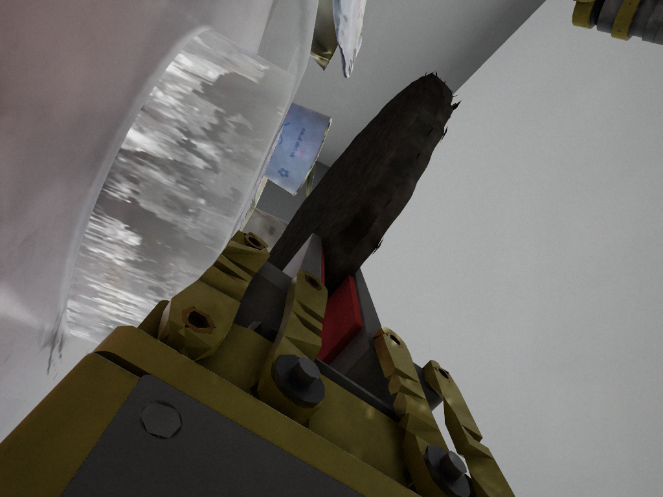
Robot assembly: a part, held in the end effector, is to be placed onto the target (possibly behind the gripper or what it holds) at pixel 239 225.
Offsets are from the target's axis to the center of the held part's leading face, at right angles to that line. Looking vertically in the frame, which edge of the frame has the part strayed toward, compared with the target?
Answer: The top edge
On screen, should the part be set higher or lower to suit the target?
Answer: lower
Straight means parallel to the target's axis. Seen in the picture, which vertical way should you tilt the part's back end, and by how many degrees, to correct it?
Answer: Up, 12°
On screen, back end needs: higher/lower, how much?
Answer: Higher, 12°
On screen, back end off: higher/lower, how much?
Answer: Lower, 12°
